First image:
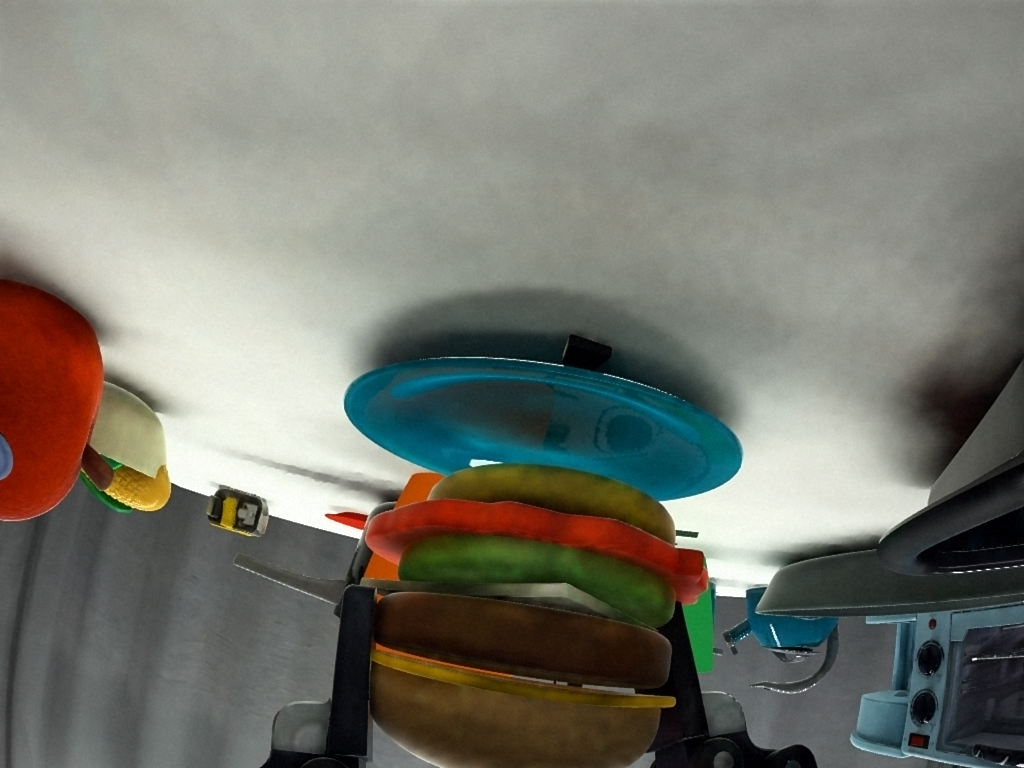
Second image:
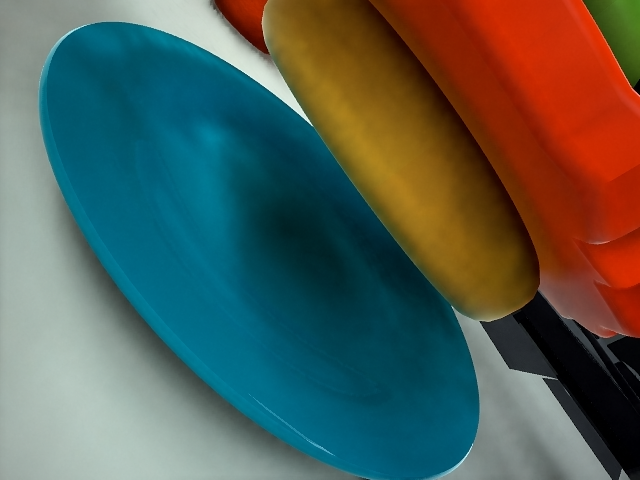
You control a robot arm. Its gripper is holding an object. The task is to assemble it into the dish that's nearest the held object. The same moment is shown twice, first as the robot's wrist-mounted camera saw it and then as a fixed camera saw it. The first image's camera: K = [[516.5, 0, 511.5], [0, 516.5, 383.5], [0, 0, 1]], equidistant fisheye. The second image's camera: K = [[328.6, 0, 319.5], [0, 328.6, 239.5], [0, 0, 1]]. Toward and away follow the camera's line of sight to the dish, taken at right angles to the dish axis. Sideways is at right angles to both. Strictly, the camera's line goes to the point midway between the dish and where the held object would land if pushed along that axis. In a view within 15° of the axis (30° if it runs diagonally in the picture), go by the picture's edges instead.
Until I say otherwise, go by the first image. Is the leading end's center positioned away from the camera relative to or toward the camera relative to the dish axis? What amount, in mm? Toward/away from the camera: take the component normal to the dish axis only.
Away, 3.7 mm
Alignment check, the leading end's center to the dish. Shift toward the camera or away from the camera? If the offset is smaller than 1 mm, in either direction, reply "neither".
Toward
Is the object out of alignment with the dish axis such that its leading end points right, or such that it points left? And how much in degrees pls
0°
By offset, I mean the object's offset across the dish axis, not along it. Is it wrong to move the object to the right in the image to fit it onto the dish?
Yes
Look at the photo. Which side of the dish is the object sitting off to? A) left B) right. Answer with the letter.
B
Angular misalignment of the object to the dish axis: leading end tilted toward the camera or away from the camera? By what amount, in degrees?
Away, 9°
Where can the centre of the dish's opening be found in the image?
[538, 456]
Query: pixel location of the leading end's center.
[551, 510]
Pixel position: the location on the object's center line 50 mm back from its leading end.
[517, 712]
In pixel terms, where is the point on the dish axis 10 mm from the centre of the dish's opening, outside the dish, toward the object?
[532, 495]
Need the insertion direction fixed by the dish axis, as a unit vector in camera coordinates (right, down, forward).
[0.17, -0.90, 0.40]
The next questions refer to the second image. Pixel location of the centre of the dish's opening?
[327, 208]
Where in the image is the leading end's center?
[369, 177]
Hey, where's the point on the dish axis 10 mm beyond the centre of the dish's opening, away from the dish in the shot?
[361, 177]
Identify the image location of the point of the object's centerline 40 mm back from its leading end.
[593, 16]
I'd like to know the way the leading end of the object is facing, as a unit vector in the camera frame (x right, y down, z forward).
[-0.78, 0.54, 0.30]
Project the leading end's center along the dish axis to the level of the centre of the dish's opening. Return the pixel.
[323, 219]
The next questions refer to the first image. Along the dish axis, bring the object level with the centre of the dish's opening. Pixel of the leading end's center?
[558, 463]
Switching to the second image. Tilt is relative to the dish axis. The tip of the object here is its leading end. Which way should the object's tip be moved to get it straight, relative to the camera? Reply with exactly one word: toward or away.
away
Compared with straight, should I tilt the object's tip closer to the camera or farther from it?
Farther from the camera.
